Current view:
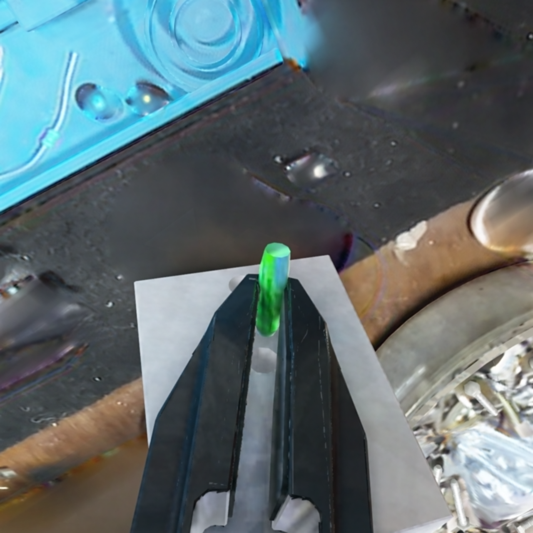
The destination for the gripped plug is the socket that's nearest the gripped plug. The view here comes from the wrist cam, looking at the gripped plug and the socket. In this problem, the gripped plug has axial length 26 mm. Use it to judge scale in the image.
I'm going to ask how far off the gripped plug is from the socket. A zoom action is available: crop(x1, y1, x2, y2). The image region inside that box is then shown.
crop(130, 170, 380, 420)
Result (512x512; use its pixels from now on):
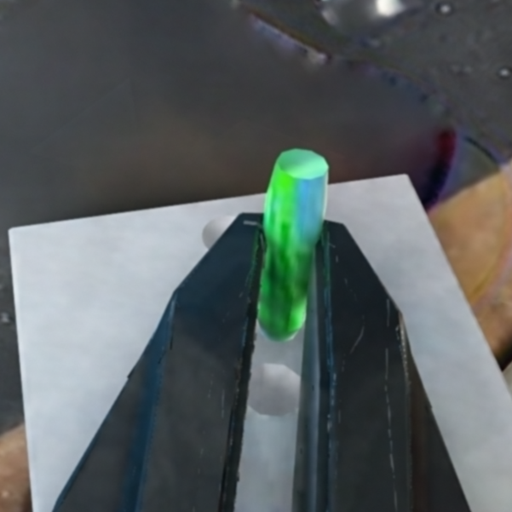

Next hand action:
Tilt the gripped plug's rear end 10.0° to the near side, pivoting on its leading end. Shift the gripped plug 4.9 mm to the far side. Then push it straight in.

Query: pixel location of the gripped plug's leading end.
[277, 328]

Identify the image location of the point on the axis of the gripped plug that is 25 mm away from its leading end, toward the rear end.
[305, 173]

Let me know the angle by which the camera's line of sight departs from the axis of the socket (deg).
31.4°

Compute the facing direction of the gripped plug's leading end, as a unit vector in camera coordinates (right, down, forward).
[-0.12, 0.79, 0.60]

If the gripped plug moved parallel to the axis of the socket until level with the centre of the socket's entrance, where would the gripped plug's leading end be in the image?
[265, 417]

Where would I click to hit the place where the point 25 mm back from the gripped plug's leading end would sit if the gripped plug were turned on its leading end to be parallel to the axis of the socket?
[295, 198]
